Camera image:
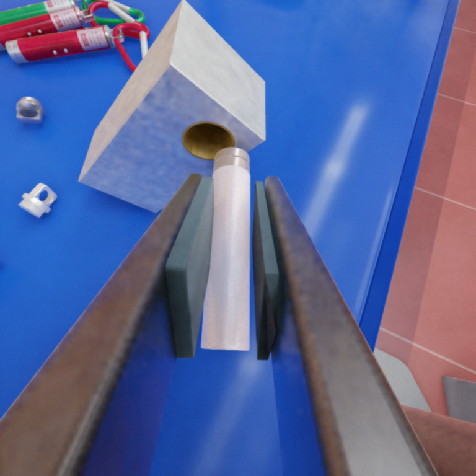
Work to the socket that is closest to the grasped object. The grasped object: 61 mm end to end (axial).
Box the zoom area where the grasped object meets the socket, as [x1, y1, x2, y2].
[150, 100, 350, 300]
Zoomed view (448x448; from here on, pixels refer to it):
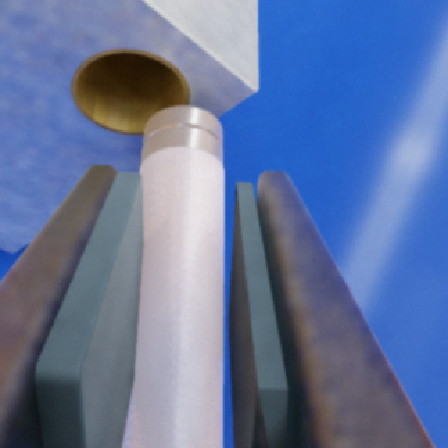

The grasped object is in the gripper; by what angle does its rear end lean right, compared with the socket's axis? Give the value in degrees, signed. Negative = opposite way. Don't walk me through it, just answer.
0

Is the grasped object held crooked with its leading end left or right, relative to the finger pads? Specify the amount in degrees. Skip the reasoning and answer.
Right, 1 degree

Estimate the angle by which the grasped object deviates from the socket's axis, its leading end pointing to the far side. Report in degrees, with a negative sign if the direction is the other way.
-2

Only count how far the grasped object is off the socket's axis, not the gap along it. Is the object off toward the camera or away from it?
away

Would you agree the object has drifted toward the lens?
No
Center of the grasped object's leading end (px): (183, 125)
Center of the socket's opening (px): (130, 95)
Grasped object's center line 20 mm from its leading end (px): (176, 240)
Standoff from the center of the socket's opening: 2.7 mm
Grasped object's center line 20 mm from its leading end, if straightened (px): (177, 238)
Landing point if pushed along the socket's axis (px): (184, 111)
